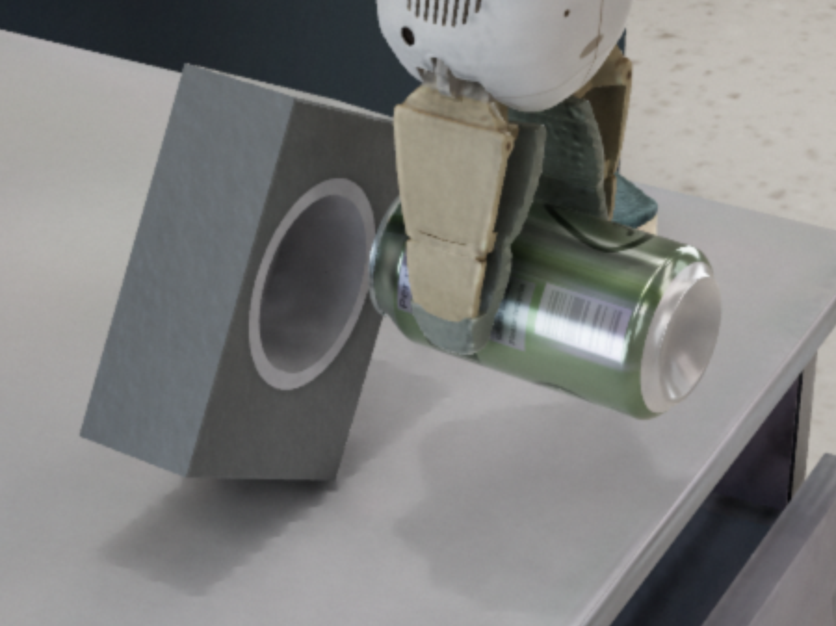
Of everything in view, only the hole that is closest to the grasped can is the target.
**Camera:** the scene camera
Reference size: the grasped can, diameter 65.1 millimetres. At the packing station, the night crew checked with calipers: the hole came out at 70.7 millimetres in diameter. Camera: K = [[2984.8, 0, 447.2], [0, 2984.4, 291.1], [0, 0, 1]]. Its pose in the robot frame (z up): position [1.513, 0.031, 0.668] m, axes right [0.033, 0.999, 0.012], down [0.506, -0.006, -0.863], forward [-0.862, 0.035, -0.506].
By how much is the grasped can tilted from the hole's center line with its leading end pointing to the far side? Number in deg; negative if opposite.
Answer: 0
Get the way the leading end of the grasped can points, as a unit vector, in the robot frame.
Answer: [-0.57, -0.82, 0.00]
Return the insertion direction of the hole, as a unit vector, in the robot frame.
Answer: [-0.57, -0.82, 0.00]
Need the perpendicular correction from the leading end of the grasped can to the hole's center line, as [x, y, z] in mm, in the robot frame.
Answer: [12.3, -8.5, -18.6]
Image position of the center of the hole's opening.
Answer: (313, 284)
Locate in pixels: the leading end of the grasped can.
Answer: (406, 249)
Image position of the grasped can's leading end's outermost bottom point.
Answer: (384, 316)
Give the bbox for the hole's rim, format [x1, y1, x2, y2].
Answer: [259, 195, 366, 373]
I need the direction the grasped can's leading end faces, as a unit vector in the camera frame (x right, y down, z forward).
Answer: [-0.84, -0.28, 0.46]
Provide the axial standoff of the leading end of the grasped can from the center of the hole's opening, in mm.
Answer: 32.0 mm
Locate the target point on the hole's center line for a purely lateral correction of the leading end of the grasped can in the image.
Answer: (384, 308)
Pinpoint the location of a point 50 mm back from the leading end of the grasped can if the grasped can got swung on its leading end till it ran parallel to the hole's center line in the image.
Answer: (520, 286)
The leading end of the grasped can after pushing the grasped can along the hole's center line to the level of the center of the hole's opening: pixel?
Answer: (336, 225)
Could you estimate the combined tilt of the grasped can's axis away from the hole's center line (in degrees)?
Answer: 0°
